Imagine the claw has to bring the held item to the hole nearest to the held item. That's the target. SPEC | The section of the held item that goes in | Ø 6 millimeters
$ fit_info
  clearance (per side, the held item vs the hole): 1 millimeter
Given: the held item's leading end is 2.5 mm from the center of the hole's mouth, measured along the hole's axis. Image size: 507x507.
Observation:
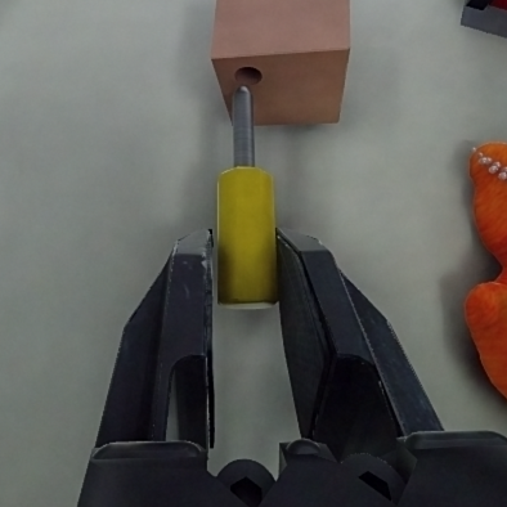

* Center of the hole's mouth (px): [248, 76]
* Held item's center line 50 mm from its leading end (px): [246, 257]
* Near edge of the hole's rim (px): [249, 66]
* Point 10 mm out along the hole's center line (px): [246, 106]
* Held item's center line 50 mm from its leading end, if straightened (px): [229, 258]
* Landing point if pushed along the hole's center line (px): [243, 82]
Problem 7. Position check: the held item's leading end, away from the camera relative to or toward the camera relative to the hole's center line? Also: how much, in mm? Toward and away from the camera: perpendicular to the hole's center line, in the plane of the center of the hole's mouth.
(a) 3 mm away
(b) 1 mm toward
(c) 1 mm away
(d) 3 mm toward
a
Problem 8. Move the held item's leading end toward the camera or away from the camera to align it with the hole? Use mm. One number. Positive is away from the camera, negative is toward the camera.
-3
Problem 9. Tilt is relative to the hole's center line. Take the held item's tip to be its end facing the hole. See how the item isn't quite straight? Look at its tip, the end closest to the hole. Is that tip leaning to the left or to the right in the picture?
Left
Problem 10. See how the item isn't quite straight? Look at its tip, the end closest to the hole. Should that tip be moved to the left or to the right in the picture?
Right
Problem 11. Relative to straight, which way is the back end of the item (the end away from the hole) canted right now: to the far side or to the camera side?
Camera side
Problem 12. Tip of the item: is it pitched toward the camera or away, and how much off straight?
Away, 2°
